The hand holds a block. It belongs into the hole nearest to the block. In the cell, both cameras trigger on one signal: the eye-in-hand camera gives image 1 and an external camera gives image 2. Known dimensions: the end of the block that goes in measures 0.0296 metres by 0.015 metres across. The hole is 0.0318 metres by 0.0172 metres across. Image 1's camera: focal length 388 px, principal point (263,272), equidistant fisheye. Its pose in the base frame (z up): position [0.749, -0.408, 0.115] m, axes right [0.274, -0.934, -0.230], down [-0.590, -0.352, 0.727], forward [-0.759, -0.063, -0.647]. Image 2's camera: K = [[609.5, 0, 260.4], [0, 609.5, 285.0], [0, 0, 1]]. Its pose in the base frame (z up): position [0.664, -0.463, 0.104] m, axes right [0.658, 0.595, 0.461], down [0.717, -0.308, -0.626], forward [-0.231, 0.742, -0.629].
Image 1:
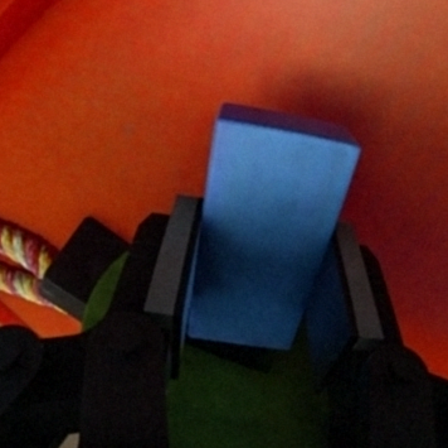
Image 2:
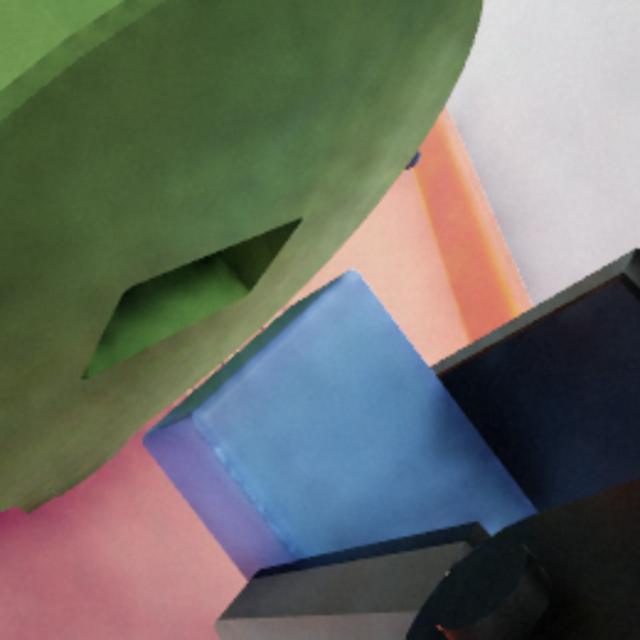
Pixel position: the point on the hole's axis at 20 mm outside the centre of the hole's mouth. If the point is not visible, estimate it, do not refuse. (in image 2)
(311,418)
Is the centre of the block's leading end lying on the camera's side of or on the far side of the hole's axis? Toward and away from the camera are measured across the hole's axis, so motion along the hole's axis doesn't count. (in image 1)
camera's side
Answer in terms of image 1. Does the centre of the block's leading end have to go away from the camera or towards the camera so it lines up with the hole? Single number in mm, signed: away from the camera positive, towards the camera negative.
2
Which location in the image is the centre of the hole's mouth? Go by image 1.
(228,334)
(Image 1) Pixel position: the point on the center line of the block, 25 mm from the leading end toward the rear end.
(255,258)
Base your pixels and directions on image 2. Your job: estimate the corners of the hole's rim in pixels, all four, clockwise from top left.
(126,288), (306,215), (247,295), (75,384)
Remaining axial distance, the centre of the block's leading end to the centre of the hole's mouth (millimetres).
10 mm
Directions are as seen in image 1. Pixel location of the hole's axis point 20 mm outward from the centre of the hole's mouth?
(243,300)
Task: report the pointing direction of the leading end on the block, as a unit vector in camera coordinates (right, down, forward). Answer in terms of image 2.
[-0.60, -0.80, -0.02]
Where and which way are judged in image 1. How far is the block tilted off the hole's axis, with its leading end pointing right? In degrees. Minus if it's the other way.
8.4
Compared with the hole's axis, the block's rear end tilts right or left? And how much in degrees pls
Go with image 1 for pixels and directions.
8.4° left
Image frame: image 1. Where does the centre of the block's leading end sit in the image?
(239,327)
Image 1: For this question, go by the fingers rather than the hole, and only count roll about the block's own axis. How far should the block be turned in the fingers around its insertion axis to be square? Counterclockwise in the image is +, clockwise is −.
1.8°
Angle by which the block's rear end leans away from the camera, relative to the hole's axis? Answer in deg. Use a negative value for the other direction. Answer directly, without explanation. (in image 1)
12.8
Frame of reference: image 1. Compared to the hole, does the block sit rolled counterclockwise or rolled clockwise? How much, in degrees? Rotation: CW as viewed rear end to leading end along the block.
10.9° counterclockwise
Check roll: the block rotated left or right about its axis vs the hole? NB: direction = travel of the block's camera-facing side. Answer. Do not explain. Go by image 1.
right
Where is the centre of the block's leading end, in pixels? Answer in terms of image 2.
(250,347)
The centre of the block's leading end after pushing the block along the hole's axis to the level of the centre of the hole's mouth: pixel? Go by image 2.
(197,287)
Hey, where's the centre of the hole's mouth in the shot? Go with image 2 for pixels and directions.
(200,292)
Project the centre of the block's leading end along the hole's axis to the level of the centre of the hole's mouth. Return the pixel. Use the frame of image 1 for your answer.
(232,341)
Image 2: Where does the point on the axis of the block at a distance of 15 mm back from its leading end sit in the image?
(328,450)
